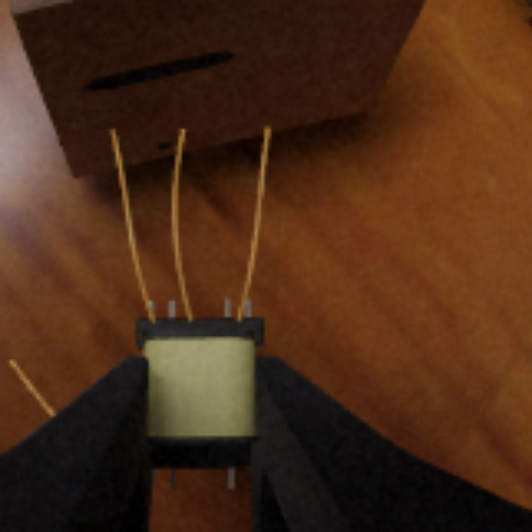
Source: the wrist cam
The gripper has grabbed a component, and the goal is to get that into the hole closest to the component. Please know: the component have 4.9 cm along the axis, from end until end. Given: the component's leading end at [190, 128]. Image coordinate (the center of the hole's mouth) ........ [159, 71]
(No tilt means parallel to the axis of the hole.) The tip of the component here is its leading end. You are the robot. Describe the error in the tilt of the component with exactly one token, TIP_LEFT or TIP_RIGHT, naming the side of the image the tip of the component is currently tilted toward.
TIP_RIGHT
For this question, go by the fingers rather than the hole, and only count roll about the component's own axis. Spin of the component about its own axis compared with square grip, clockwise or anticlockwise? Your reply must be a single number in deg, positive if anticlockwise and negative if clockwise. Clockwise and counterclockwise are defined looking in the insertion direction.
2
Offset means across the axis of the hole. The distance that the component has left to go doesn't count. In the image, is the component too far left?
No
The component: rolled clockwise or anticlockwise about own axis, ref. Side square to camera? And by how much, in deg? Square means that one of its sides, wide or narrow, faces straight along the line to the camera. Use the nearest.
anticlockwise, 2°
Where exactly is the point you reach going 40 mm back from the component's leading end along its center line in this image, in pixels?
[192, 422]
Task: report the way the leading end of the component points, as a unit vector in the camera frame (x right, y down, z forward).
[-0.01, -0.93, 0.37]
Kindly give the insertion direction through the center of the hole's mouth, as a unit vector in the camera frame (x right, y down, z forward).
[-0.26, -0.89, 0.38]
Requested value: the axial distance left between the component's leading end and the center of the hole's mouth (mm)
10.7 mm
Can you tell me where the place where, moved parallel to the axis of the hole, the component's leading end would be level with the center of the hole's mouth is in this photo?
[172, 68]
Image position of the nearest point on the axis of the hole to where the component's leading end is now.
[176, 132]
